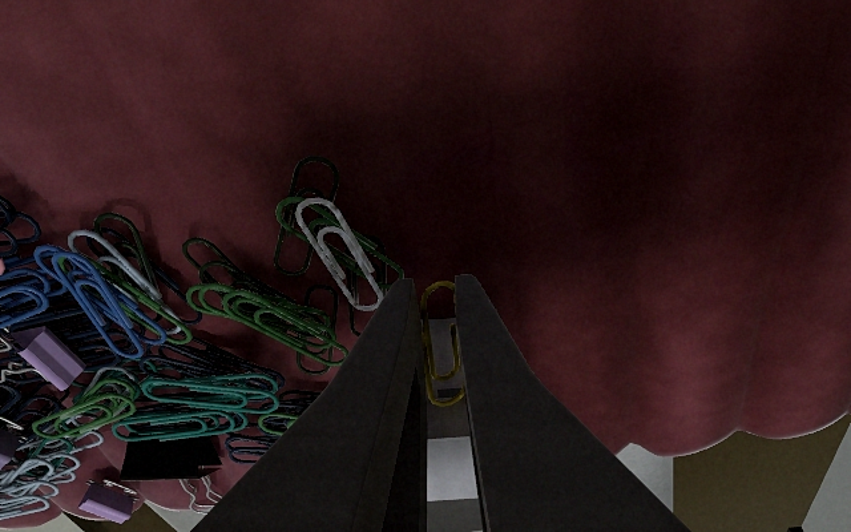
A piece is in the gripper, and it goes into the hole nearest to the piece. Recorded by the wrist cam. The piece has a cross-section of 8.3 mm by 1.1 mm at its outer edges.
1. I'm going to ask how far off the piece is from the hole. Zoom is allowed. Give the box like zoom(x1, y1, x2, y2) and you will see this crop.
zoom(350, 260, 520, 430)
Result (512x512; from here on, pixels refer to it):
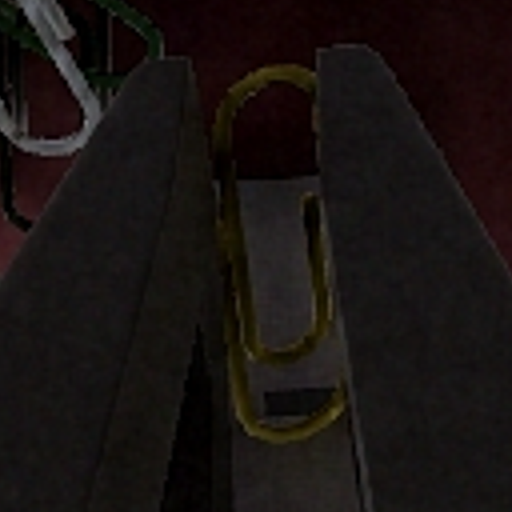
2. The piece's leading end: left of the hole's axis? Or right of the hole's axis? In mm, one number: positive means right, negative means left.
-2
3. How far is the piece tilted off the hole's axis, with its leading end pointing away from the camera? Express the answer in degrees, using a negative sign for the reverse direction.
-5
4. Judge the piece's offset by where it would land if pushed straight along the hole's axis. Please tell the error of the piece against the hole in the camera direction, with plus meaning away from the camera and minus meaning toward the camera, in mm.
-3 mm
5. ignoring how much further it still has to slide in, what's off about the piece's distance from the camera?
it's too close
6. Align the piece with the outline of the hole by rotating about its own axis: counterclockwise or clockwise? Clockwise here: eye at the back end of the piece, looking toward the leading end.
Clockwise
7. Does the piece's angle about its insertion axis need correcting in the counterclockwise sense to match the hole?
No.
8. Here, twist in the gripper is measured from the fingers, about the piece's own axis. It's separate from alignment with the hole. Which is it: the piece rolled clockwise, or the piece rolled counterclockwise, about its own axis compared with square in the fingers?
Counterclockwise
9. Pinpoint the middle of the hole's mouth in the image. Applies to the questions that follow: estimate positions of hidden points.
(328, 399)
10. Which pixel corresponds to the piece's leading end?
(303, 436)
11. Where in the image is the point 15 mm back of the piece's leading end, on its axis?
(280, 264)
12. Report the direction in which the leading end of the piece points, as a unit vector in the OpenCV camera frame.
[0.11, 0.81, 0.57]
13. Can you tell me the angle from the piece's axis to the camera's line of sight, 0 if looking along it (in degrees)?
42
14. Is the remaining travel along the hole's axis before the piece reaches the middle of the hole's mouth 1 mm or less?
Yes
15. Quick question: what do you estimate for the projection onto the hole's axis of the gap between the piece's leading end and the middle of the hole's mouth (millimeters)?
1
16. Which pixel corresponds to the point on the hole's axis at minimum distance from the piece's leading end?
(327, 393)
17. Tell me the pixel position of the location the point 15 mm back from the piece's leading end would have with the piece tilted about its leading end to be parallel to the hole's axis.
(285, 281)
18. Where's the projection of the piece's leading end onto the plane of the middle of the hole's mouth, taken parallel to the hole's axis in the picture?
(303, 443)
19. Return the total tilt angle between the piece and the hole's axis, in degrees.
5
